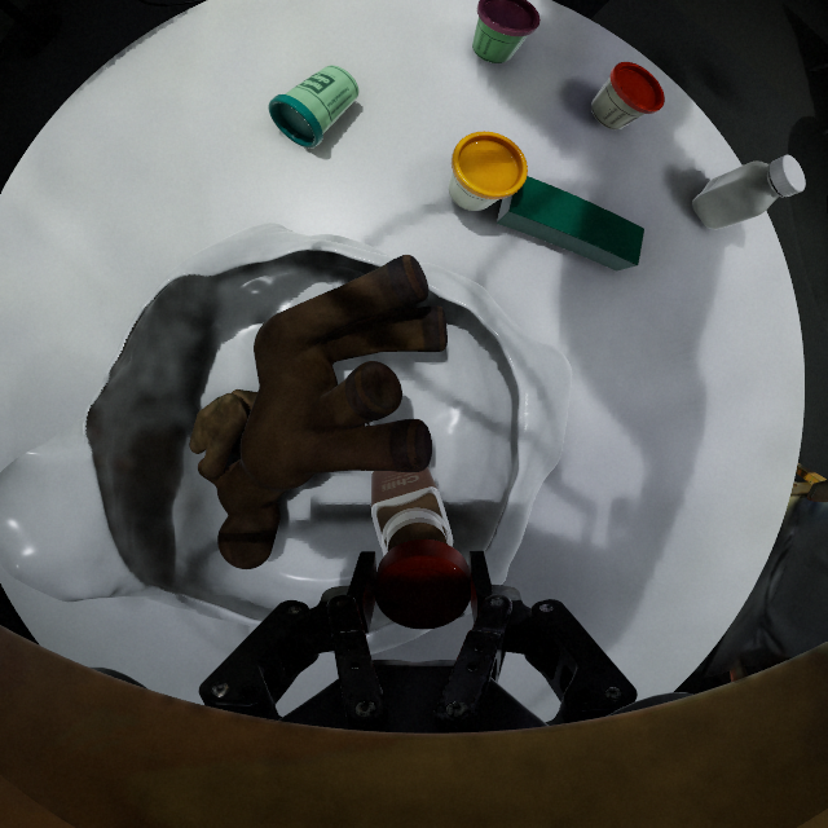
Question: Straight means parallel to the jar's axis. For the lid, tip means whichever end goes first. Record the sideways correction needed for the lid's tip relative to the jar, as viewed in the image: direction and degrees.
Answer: Left, 8°
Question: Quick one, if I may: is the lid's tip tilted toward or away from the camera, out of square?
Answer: Toward
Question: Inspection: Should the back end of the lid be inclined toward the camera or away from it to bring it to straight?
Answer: The back end should be inclined 3° toward the camera.
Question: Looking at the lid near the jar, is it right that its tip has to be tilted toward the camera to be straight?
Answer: No
